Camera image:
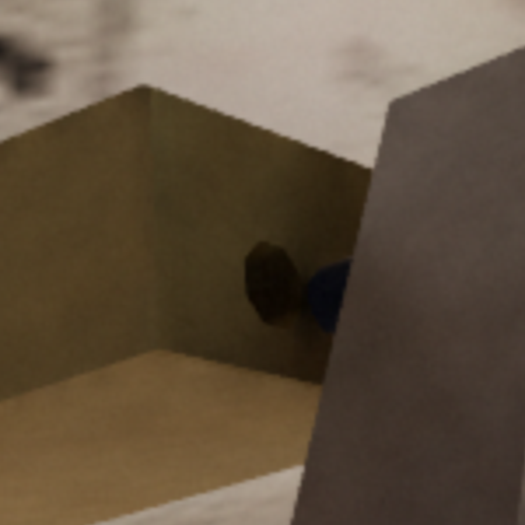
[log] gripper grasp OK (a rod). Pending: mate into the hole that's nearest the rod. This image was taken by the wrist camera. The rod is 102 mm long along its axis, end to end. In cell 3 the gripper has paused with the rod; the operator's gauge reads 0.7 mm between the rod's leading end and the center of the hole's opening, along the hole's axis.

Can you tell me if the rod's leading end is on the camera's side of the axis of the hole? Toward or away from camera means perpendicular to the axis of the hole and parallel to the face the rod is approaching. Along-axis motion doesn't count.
No
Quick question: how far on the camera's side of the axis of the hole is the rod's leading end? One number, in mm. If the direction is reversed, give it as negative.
-4.9
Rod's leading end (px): (330, 301)
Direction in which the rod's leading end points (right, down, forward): [-0.84, 0.34, 0.42]
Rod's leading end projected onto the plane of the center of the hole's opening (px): (322, 304)
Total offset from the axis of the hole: 5.4 mm
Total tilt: 0°
